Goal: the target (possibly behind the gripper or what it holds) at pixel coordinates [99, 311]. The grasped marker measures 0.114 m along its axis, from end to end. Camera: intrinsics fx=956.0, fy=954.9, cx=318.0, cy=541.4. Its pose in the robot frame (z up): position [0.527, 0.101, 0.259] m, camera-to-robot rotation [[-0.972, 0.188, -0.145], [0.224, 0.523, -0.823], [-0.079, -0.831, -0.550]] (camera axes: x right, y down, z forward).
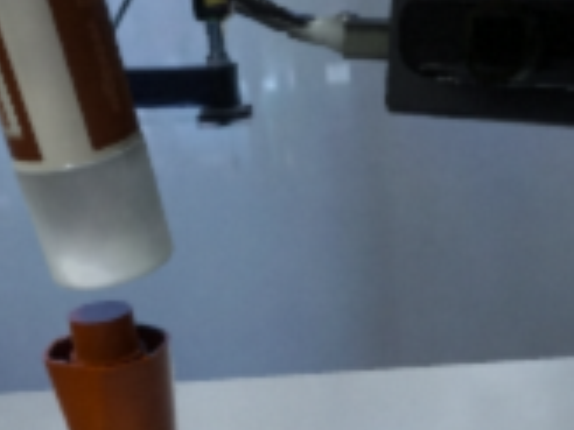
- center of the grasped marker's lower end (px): (113, 263)
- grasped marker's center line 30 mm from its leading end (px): (43, 35)
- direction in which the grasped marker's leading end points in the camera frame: [0.16, 0.77, 0.62]
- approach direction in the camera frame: [0.08, 0.83, 0.55]
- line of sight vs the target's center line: 71.7°
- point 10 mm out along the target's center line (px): (85, 242)
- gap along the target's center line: 6 mm
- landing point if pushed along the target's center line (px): (121, 301)
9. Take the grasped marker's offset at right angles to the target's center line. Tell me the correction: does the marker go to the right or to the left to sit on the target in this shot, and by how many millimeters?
To the left, 3 millimeters
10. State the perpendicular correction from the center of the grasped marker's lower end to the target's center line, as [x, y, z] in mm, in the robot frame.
[3.3, 2.9, 0.0]
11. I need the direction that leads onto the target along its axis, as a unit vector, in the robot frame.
[0.00, 0.00, -1.00]
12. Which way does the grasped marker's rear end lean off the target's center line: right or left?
left
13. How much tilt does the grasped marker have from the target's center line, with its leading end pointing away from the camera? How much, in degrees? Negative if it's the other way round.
4.0
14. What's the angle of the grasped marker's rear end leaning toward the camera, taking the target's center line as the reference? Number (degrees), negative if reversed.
4.0
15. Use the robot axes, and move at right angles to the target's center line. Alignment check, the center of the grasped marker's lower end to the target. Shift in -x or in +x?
+x
